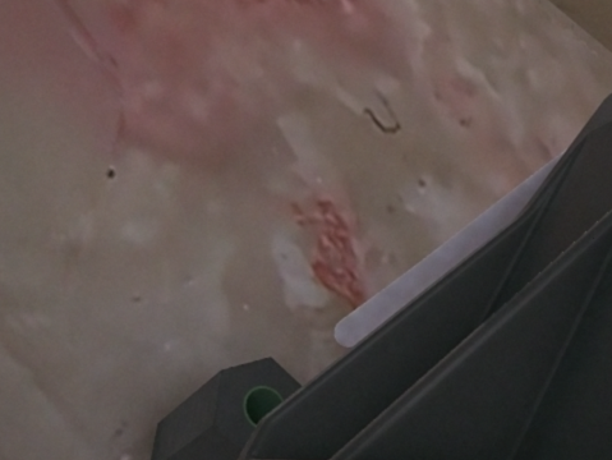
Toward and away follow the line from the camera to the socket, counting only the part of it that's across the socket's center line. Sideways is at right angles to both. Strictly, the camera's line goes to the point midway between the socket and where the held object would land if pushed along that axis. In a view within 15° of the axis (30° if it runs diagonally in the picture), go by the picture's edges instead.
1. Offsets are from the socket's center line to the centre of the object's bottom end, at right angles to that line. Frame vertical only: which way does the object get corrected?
Toward the bottom

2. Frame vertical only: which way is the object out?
Toward the top

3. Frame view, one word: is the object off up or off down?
up
